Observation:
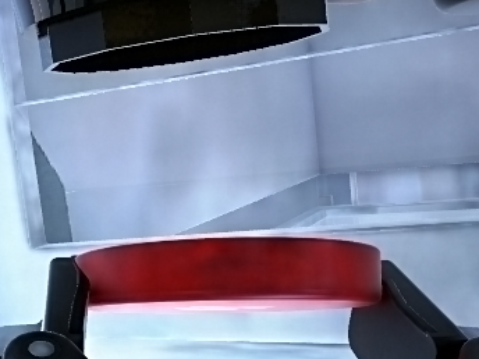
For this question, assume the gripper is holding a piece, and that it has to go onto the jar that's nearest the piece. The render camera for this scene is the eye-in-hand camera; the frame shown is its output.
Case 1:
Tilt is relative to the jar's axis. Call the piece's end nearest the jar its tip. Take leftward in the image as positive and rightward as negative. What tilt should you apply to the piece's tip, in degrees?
5°
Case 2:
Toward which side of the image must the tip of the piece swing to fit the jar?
Left
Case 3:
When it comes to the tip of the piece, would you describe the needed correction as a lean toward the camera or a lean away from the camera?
Toward
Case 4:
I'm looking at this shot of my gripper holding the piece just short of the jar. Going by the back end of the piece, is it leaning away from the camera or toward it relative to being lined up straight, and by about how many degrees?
Toward the camera, 17°
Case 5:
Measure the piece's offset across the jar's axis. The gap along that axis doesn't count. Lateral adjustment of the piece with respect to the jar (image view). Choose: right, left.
Left
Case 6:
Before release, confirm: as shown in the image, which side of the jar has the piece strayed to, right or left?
Right
